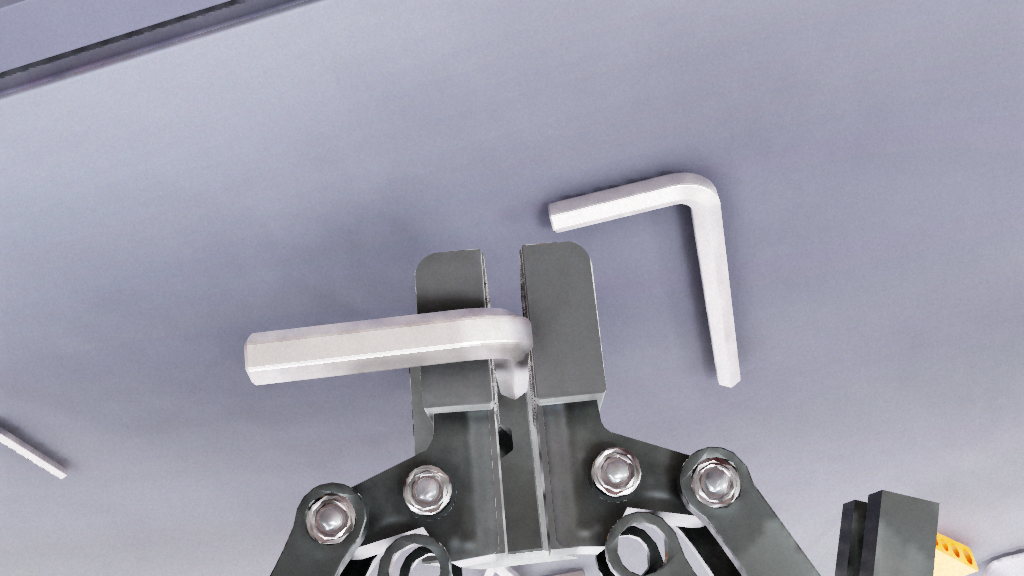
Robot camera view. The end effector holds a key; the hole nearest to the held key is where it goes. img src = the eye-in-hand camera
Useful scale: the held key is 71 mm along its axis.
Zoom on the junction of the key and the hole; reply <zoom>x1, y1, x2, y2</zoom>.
<zoom>370, 270, 580, 480</zoom>
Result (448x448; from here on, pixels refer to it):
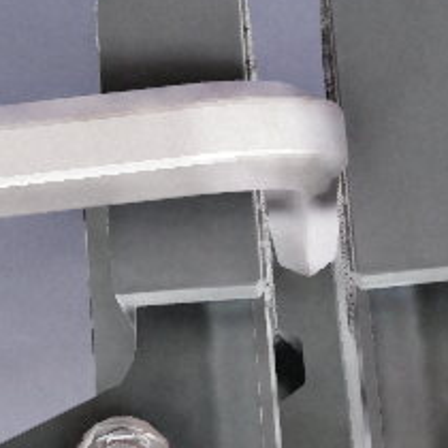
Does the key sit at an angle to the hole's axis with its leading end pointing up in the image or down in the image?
up
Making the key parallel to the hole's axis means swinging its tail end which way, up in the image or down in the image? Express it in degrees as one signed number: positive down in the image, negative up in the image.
-8
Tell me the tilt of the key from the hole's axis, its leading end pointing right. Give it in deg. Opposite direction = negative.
-11
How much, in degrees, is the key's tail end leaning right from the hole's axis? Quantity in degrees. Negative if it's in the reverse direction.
11
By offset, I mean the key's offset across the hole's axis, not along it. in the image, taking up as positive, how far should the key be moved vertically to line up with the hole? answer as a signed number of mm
-9.8 mm
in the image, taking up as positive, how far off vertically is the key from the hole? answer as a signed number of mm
+9.8 mm
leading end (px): (305, 244)
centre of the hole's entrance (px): (265, 366)
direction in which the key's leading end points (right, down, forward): [0.01, 0.19, 0.98]
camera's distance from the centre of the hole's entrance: 16.2 cm
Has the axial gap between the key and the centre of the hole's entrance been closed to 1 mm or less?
yes
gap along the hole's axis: 0.8 mm
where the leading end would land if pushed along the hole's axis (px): (307, 246)
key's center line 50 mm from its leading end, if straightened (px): (131, 68)
